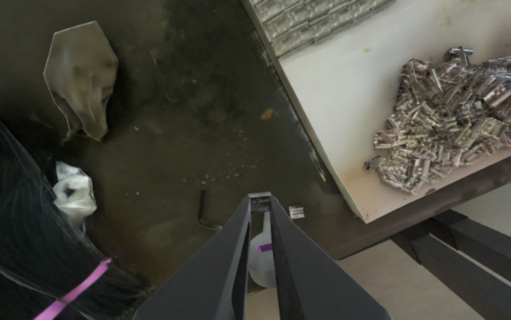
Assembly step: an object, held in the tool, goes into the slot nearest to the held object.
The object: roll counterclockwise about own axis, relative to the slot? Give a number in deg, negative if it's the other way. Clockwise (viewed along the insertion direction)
12
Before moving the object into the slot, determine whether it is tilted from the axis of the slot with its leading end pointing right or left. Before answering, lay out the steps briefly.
Leading end at (260, 211)
10 mm back along its center line: (259, 198)
If it were straight, that would be at (256, 198)
The difference has a component of 3.5 px right
At about 1.49 px/mm, that's 3.5 / 1.49 = 2.3 mm
Its rear end leans asin(2.3 / 10) = 13° that way, so its leading end points left
So: left
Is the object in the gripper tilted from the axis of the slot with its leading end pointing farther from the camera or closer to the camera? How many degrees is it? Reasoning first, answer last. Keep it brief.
Leading end at (260, 211)
10 mm back along its center line: (259, 198)
If it were straight, that would be at (256, 198)
The difference has a component of 0.4 px closer to the camera
At about 0.59 px/mm, that's 0.4 / 0.59 = 0.7 mm
Its rear end leans asin(0.7 / 10) = 4° that way, so its leading end points farther from the camera
So: 4° farther
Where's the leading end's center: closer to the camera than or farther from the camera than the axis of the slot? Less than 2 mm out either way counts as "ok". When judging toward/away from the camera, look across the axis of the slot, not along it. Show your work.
Leading end at (260, 211), slot at (271, 246)
Gap along the axis ≈ 28.1 mm
Pushed straight in, it lands at (271, 247)
Its miss has a component of 0.4 px closer to the camera
Scale that way ≈ 0.98 px/mm
Offset = 0.4 / 0.98 = 0.4 mm
So: ok
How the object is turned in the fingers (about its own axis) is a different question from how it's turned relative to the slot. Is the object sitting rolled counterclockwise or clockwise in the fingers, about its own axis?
counterclockwise
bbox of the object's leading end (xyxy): [248, 209, 271, 214]
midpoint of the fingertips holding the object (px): (260, 202)
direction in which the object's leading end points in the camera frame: [0.04, 0.98, 0.22]
